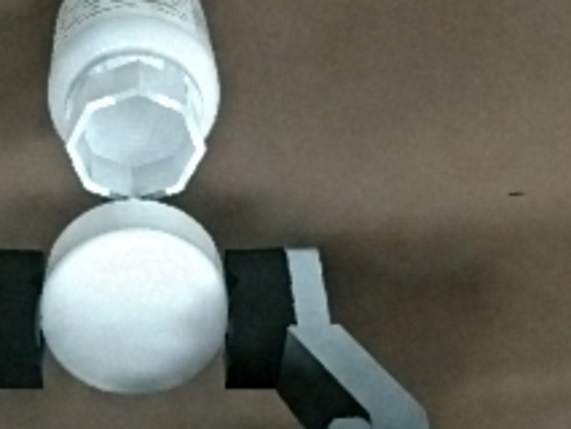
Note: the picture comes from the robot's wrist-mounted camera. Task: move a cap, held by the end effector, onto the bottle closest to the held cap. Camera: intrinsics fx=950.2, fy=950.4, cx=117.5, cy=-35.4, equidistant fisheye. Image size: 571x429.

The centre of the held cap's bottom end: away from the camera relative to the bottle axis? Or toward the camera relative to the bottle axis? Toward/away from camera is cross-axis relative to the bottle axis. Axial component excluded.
away

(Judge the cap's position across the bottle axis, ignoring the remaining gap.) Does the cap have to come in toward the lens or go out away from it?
in

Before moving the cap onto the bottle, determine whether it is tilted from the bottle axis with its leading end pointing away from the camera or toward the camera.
away

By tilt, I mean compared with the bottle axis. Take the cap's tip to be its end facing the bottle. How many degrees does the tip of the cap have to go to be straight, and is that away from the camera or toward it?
14°, toward the camera
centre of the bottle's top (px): [135, 148]
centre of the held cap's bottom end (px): [134, 279]
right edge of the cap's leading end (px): [222, 276]
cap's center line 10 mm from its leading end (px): [134, 306]
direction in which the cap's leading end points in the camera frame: [0.01, -0.11, 0.99]
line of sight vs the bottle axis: 31°
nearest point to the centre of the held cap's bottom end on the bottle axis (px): [138, 203]
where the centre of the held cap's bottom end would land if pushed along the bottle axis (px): [132, 221]
